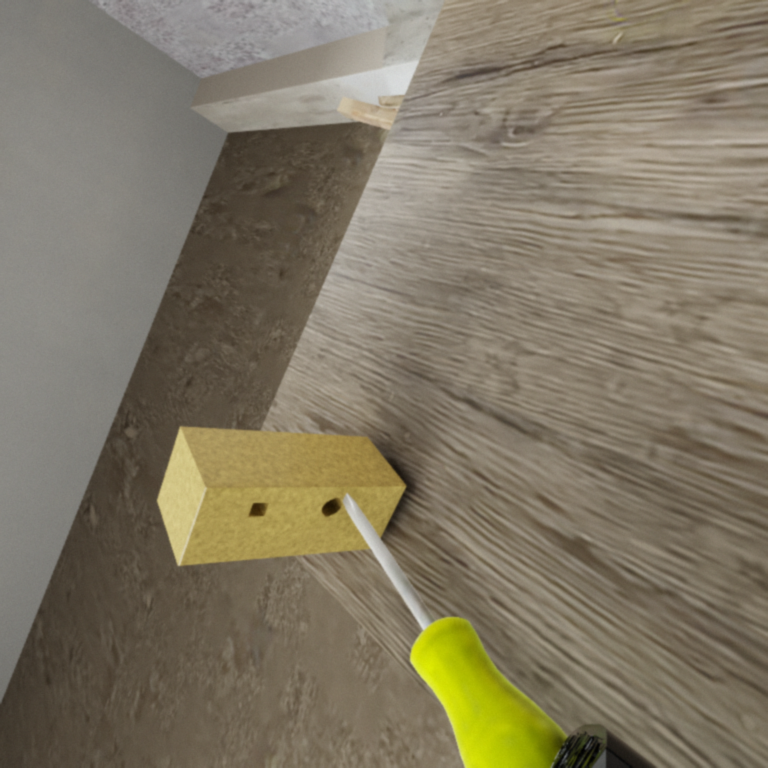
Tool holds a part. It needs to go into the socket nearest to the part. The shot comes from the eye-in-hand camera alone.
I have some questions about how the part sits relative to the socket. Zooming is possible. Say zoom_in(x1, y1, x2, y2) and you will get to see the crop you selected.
zoom_in(290, 450, 400, 560)
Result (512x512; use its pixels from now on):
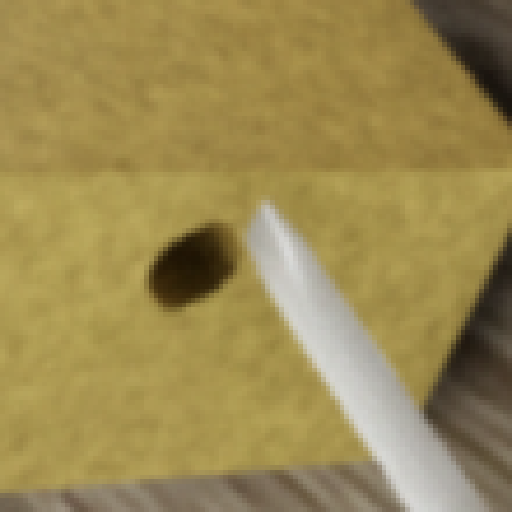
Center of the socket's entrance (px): (195, 266)
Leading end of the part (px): (256, 221)
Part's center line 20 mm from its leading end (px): (350, 363)
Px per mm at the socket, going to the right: 11.1
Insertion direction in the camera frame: [-0.48, -0.51, 0.71]
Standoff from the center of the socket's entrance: 3.9 mm
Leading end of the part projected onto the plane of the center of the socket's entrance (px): (238, 193)

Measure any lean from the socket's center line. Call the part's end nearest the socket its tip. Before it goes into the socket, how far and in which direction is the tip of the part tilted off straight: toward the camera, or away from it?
5.6° away from the camera

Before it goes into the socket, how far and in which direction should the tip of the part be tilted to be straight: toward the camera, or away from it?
5.6° toward the camera

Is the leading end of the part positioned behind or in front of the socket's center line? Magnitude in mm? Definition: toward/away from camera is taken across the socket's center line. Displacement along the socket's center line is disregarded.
5.2 mm in front

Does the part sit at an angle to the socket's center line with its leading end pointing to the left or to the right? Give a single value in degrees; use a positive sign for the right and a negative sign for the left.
0.4
